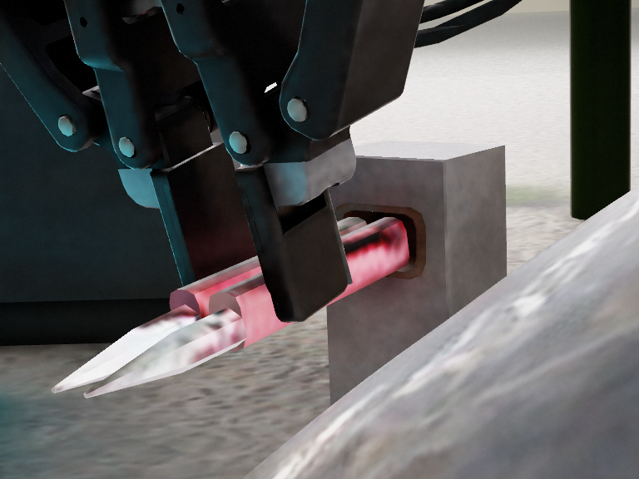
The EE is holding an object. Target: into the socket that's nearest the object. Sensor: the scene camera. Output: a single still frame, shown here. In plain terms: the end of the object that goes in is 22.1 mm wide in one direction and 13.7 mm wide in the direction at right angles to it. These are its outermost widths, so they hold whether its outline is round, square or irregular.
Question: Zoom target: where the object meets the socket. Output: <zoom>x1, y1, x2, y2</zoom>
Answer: <zoom>170, 50, 520, 400</zoom>
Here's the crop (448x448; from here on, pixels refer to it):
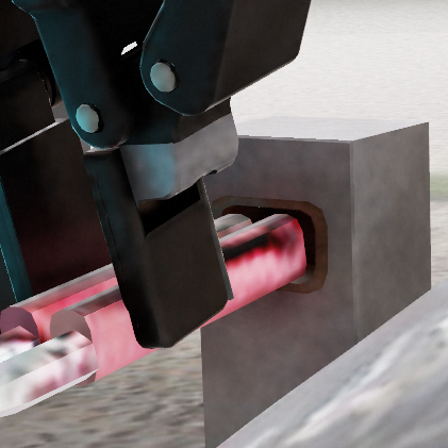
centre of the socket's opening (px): (266, 244)
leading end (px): (262, 246)
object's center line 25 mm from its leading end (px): (185, 282)
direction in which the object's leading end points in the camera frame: [0.62, -0.27, 0.73]
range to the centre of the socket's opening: 33.4 cm
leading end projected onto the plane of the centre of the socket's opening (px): (267, 244)
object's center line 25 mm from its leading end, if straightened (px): (189, 269)
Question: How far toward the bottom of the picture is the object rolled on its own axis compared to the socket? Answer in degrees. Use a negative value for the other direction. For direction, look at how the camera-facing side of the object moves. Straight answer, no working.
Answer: -5
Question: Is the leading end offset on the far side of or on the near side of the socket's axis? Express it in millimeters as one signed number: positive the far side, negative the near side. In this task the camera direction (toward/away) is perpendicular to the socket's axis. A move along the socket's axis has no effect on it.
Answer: -0.2
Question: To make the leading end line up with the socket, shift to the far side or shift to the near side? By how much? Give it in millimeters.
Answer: 0.2 mm to the far side
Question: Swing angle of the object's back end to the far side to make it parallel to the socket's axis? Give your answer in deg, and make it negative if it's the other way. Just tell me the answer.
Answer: -5
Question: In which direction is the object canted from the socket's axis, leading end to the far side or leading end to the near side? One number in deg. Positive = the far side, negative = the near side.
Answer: -5
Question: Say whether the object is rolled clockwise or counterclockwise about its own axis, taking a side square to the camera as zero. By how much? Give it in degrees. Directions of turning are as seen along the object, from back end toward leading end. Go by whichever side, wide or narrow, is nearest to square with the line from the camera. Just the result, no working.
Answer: 20° clockwise
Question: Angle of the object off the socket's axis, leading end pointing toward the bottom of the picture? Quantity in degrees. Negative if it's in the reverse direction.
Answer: -5
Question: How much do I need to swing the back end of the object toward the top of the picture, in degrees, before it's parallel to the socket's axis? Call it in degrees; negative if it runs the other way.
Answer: 5
